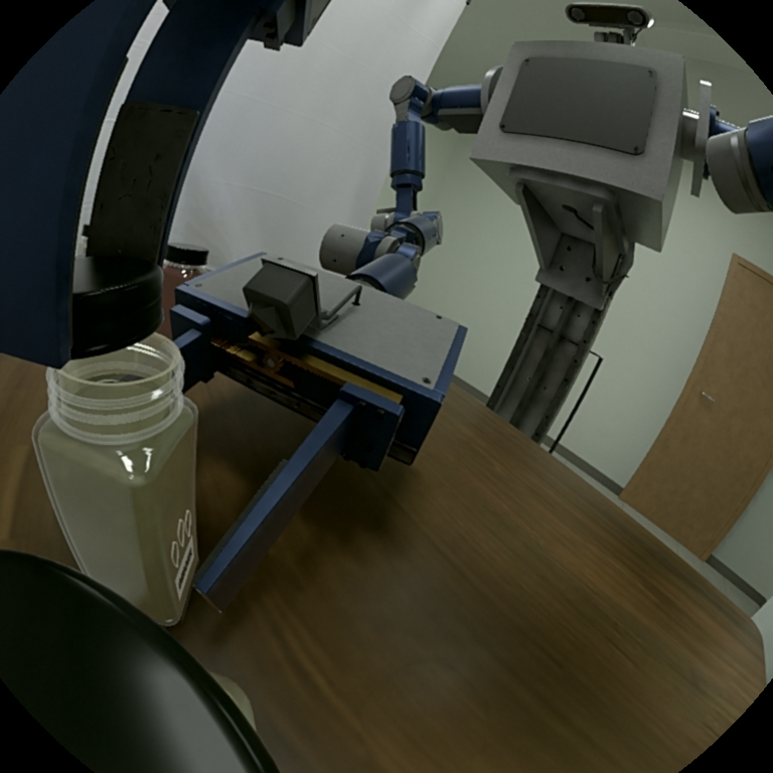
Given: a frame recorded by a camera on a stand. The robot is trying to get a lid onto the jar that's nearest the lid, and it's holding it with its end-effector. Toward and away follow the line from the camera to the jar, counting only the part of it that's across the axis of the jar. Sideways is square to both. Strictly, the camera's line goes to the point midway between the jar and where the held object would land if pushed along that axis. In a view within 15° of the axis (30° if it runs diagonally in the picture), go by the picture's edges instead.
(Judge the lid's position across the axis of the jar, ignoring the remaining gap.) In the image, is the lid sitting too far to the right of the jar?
No
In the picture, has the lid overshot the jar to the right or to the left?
It has overshot to the left.
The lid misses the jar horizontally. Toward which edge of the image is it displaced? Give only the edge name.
left
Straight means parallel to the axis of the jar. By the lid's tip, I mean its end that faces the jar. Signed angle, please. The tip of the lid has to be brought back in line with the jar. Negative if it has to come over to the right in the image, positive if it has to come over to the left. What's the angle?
6°
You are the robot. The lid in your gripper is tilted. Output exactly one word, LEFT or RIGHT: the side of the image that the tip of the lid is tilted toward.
RIGHT
